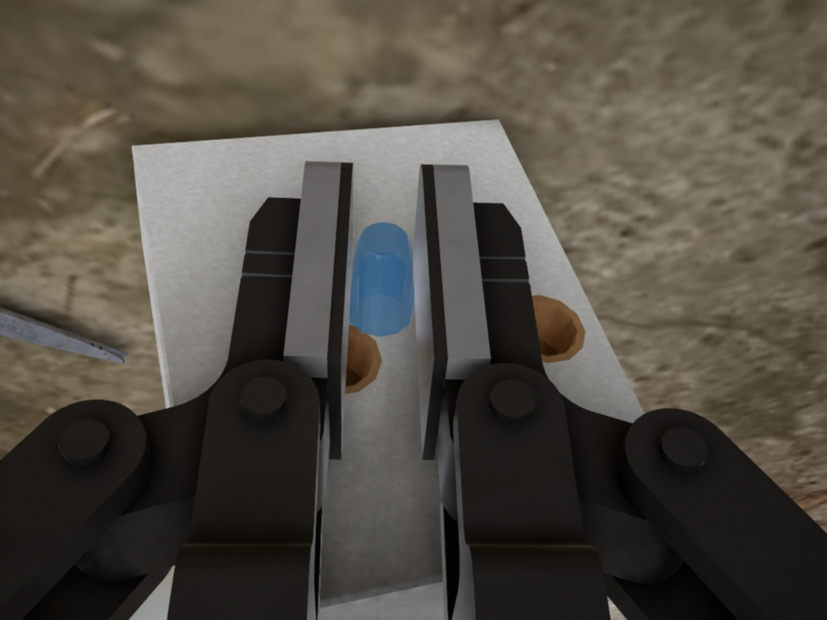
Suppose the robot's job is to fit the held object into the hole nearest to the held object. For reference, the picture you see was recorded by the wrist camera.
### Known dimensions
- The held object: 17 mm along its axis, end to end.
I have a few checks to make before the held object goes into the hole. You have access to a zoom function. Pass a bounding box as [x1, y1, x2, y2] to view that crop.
[250, 180, 470, 400]
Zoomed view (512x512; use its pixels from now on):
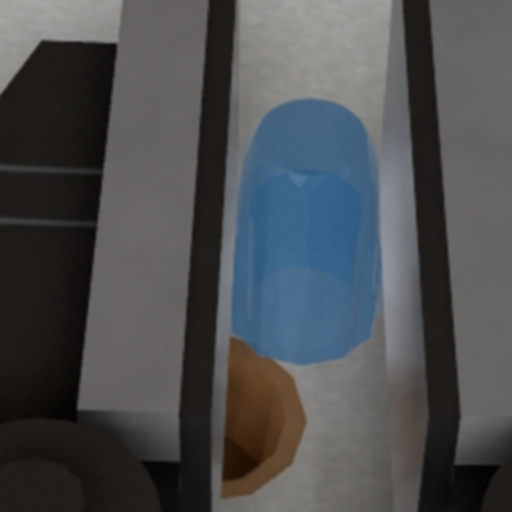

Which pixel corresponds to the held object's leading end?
[301, 307]

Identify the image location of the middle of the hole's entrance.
[200, 413]

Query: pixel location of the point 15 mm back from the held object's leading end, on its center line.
[310, 158]

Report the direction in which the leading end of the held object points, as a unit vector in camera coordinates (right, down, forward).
[-0.07, 0.66, 0.75]

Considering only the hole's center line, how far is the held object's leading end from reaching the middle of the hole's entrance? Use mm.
6.8 mm

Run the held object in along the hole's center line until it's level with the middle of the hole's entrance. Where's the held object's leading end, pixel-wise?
[290, 365]

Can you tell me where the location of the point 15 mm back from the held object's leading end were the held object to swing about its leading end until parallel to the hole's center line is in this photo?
[329, 165]

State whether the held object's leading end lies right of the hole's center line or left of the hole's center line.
Right

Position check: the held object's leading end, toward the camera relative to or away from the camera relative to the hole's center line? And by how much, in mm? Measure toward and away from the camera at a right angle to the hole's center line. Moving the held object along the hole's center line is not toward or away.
Away, 5.6 mm

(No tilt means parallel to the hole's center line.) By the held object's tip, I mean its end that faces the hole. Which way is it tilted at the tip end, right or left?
right

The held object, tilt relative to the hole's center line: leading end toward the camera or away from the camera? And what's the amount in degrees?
Toward, 2°

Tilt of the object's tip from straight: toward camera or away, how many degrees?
Toward, 2°
